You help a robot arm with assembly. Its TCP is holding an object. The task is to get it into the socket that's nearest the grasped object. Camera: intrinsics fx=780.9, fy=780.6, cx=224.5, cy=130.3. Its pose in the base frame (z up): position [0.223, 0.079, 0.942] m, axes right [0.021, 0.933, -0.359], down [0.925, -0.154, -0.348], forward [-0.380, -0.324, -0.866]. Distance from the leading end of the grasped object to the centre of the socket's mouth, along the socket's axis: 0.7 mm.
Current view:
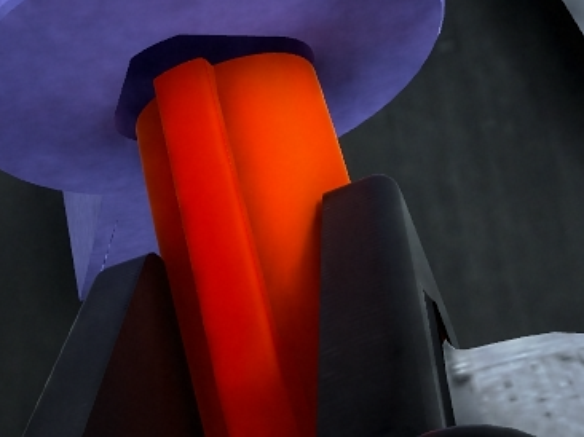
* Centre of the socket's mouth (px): [208, 90]
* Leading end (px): [220, 99]
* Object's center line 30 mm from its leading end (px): [283, 354]
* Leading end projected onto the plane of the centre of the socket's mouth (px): [218, 94]
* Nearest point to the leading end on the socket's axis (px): [209, 95]
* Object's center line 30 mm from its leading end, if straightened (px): [289, 355]
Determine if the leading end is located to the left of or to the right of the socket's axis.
Right
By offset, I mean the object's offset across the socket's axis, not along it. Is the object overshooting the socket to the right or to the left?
right
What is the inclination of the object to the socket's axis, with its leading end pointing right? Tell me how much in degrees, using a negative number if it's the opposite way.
0.9
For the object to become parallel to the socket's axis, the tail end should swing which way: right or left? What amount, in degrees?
Right, 0.9°
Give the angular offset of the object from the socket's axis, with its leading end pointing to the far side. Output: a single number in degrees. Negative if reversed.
1.6
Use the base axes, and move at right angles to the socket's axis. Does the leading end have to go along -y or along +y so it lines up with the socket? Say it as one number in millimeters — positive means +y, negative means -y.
-1
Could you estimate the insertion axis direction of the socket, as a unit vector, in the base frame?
[-0.97, -0.23, 0.00]
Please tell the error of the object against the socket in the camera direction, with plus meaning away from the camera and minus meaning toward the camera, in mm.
+1 mm
